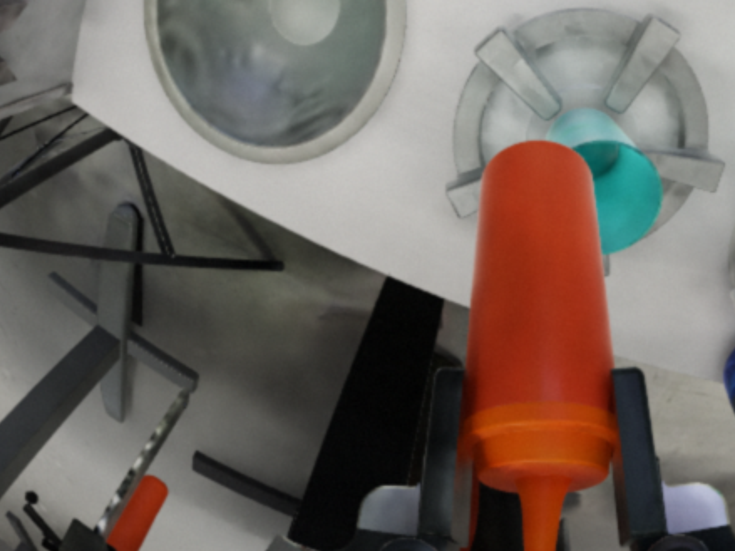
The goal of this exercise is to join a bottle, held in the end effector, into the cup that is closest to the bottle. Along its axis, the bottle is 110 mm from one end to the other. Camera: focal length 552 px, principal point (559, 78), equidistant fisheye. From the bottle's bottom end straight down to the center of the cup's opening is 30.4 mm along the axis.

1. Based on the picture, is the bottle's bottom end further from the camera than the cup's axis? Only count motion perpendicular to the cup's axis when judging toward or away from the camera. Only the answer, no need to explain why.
No

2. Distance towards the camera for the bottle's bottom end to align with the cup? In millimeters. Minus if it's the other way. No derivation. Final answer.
-24

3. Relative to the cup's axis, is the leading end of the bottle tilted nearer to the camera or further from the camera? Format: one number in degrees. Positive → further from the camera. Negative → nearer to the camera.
-17

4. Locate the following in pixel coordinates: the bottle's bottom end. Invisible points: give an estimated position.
(536, 183)

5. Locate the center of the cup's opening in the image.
(600, 200)

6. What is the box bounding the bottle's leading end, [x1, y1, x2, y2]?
[481, 138, 591, 223]

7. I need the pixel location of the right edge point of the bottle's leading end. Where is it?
(591, 174)

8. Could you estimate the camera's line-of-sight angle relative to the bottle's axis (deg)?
40

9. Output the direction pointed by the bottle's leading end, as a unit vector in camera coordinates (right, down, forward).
[-0.07, -0.48, 0.87]

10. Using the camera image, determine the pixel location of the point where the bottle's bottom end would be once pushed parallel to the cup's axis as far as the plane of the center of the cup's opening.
(535, 151)
